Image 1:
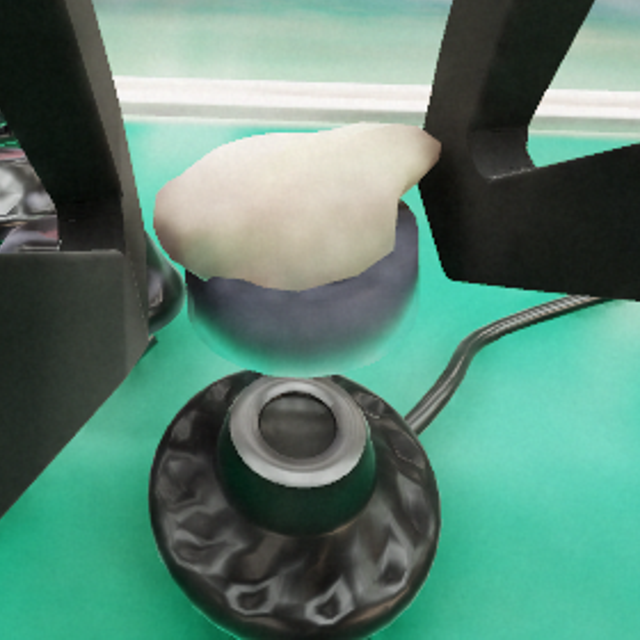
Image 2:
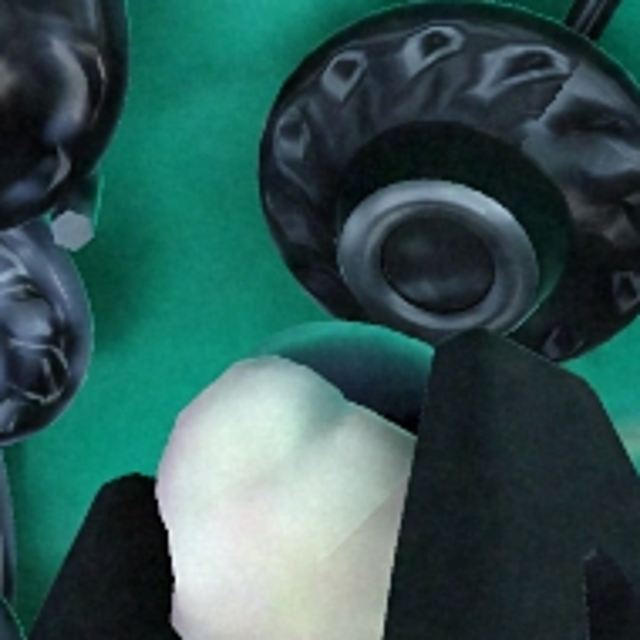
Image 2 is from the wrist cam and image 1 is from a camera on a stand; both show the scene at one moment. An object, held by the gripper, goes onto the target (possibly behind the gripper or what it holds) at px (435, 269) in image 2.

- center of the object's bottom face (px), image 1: [301, 293]
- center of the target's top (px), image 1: [297, 420]
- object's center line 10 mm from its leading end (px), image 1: [297, 213]
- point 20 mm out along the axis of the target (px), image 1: [308, 303]
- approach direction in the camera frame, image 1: [-0.02, 0.87, 0.49]
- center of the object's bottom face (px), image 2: [373, 455]
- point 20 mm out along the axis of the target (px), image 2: [383, 410]
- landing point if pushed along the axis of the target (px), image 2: [433, 289]
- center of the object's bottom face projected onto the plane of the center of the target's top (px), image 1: [290, 431]
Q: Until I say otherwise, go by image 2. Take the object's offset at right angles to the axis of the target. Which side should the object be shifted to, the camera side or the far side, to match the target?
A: The camera side, 2 mm.
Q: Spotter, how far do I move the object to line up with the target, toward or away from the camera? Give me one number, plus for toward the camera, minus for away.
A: +2 mm
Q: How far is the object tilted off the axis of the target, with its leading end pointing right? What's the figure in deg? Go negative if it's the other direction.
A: 6
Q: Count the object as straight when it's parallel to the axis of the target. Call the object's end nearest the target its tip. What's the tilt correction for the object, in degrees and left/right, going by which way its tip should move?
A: 6° left
